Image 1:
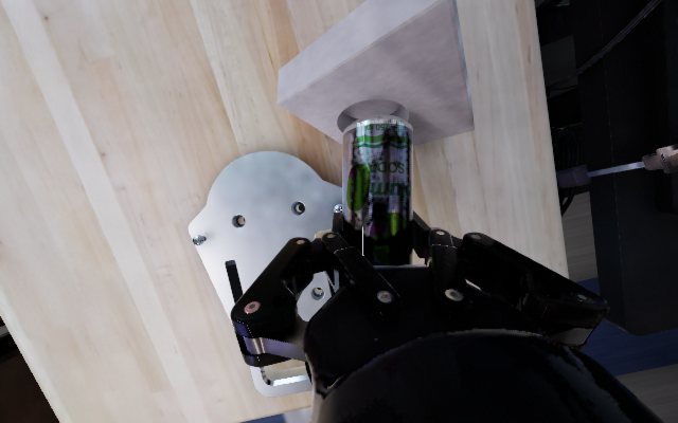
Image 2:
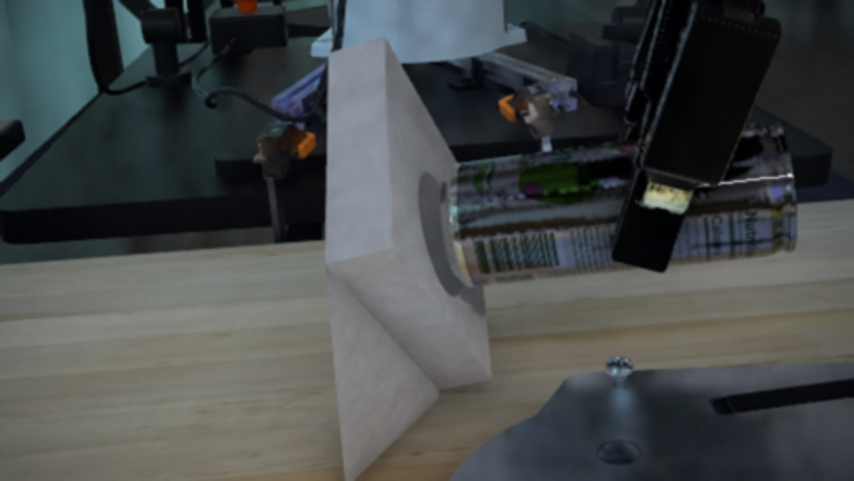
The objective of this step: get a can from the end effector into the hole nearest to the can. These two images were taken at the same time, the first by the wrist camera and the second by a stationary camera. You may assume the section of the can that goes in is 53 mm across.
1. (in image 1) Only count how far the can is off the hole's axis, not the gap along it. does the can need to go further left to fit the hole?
yes
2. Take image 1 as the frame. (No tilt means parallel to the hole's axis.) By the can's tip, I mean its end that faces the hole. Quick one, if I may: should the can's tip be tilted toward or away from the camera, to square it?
Away
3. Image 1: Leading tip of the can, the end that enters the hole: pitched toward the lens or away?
Toward the lens
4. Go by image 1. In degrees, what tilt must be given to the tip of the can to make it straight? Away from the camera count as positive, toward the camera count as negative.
+7.2°
